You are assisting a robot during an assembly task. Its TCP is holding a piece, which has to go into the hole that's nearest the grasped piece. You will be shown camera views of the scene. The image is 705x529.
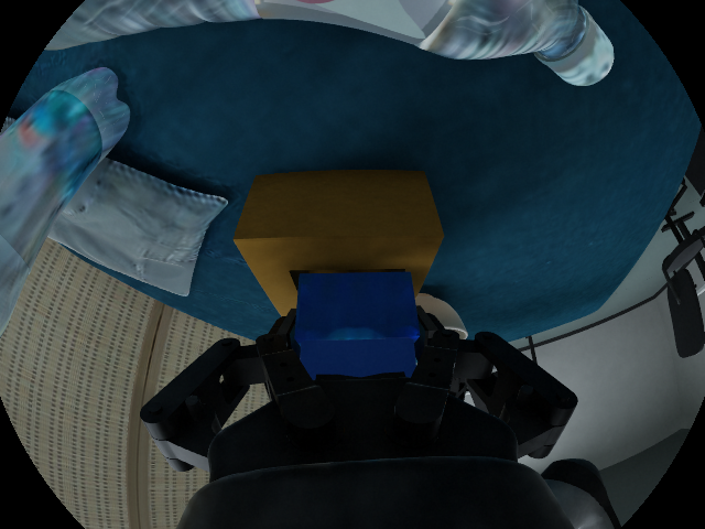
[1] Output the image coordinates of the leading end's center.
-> [355, 297]
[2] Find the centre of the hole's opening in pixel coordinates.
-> [348, 295]
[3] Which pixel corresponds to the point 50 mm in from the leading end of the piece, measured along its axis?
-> [357, 374]
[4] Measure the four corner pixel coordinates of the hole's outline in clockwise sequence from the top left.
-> [288, 270], [406, 268], [391, 313], [307, 314]
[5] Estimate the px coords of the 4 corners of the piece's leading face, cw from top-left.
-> [298, 273], [411, 271], [395, 314], [313, 315]
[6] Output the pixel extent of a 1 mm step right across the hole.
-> 1.5
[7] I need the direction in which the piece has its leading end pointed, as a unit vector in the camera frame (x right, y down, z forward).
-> [-0.02, -0.84, 0.54]
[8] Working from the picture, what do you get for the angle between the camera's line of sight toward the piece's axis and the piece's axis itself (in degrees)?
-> 65°
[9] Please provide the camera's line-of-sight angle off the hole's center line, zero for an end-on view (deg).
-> 64°
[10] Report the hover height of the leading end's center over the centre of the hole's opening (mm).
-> 3.0 mm
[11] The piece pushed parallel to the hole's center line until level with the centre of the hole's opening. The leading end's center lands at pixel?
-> [355, 293]
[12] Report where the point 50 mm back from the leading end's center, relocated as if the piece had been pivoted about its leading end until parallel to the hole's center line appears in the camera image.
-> [356, 374]
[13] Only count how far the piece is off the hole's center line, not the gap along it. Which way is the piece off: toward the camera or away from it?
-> Toward the camera, 3.6 mm.
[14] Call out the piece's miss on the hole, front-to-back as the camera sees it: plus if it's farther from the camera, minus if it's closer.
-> -3.6 mm
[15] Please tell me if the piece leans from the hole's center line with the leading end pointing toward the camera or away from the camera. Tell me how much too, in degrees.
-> 0°
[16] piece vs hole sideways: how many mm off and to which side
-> 4.4 mm, right
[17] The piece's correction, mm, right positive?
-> -4.4 mm
